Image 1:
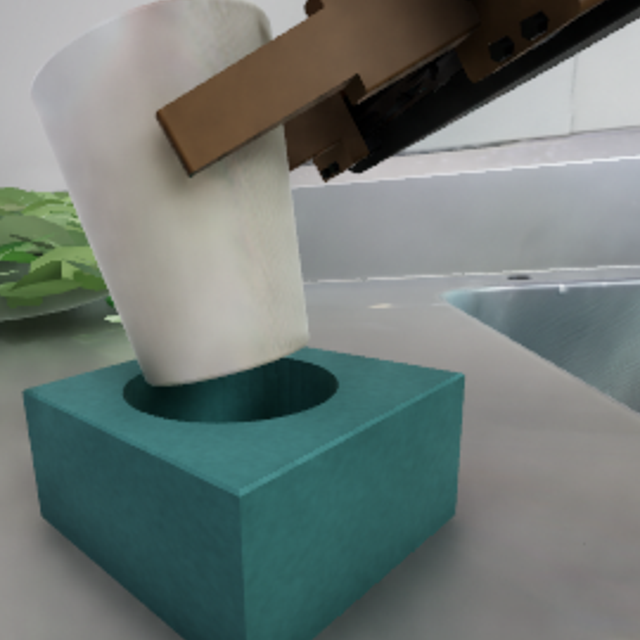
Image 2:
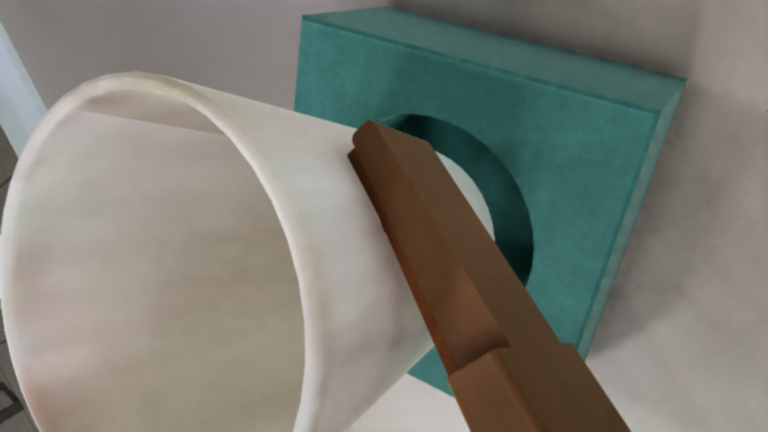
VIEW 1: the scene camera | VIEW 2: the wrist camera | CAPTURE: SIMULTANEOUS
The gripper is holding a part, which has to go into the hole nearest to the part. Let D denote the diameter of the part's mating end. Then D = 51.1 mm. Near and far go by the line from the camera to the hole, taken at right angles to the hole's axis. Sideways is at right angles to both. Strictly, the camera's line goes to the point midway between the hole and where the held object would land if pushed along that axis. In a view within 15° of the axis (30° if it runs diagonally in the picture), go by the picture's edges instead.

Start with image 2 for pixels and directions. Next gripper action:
Swing the part's rear end 11° toward the bottom of the picture and 9° away from the viewer, pivoting on its leading end. Then push it straight in.
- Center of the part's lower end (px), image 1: [226, 361]
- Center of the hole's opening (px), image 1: [227, 382]
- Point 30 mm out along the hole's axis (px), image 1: [222, 270]
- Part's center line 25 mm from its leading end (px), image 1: [202, 269]
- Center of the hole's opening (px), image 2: [418, 231]
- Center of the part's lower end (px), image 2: [406, 240]
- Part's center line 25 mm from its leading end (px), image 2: [346, 254]
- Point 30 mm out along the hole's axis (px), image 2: [349, 281]
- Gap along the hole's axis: 6 mm
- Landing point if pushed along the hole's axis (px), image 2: [418, 231]
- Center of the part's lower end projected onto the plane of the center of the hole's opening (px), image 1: [227, 382]
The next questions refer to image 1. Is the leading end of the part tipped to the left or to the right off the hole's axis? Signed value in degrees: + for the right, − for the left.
12
